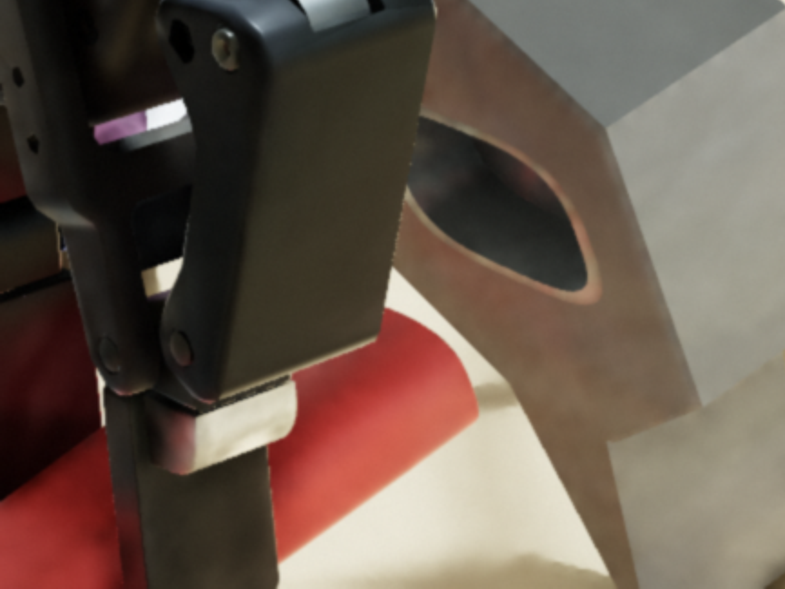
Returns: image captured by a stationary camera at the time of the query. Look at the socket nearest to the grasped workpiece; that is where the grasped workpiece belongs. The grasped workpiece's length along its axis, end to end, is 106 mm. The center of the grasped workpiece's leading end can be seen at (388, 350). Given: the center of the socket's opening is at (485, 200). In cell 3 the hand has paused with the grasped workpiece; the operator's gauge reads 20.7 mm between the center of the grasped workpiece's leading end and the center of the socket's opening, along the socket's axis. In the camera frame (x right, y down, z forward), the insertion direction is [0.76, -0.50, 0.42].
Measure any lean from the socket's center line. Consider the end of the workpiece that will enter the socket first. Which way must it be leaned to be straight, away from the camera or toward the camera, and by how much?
Toward the camera, 4°
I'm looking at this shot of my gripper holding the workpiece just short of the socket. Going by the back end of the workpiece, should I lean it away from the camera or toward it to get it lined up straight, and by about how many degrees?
Away from the camera, 4°
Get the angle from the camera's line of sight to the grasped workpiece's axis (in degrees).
65°
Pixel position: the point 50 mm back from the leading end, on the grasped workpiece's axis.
(132, 536)
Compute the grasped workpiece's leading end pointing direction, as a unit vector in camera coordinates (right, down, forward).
[0.71, -0.51, 0.48]
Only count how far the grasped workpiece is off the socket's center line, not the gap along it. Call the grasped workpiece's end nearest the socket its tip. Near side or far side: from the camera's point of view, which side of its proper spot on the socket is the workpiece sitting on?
Far side
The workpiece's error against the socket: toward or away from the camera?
Away
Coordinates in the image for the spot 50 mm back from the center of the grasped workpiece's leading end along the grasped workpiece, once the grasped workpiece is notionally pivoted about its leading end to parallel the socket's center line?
(119, 532)
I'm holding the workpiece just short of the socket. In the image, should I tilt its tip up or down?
Down
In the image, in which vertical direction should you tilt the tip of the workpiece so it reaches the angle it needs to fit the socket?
Down
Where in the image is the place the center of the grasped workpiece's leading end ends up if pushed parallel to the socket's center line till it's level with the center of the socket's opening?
(494, 279)
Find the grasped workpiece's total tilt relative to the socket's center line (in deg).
4°
